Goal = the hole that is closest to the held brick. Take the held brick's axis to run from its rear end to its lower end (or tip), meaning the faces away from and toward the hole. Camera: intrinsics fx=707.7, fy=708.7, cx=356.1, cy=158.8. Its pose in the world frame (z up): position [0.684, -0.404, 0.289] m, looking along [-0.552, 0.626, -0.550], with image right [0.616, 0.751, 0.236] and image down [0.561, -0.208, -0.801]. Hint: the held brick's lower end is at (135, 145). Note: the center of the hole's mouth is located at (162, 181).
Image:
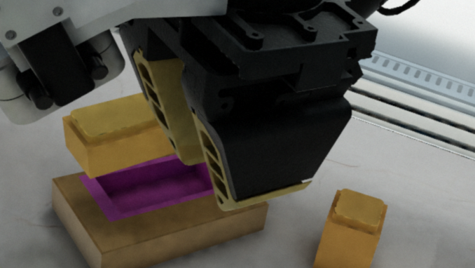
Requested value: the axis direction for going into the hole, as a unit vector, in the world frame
[0.00, 0.00, -1.00]

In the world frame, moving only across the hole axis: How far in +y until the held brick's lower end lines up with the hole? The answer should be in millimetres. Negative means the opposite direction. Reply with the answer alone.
+19

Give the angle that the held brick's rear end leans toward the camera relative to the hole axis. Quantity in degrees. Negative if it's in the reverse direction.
+2

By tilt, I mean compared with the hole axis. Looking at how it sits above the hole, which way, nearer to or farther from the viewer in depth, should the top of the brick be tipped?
Away from the viewer

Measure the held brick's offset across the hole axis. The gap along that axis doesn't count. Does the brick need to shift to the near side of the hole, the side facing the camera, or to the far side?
far

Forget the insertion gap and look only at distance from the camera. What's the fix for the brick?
Move it away from the camera.

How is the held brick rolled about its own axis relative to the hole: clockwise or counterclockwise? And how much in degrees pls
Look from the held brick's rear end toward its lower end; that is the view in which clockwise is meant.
0°

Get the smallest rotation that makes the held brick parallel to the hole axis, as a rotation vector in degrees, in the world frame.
[-6, 1, 0]

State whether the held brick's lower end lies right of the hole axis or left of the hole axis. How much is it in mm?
17 mm left

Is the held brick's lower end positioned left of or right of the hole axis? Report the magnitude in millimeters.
17 mm left

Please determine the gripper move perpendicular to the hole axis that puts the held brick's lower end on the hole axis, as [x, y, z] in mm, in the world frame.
[-1.1, 19.5, 0.0]

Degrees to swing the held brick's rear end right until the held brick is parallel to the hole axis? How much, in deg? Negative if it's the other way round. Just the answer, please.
+6

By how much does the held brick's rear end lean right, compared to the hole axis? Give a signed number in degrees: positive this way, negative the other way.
-6
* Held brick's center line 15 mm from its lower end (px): (134, 122)
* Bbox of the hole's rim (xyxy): [94, 153, 225, 213]
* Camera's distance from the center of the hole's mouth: 43.5 cm
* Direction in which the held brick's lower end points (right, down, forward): [-0.14, 0.79, 0.60]
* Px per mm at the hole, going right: 1.7
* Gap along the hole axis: 32 mm
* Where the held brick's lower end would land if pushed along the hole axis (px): (131, 190)
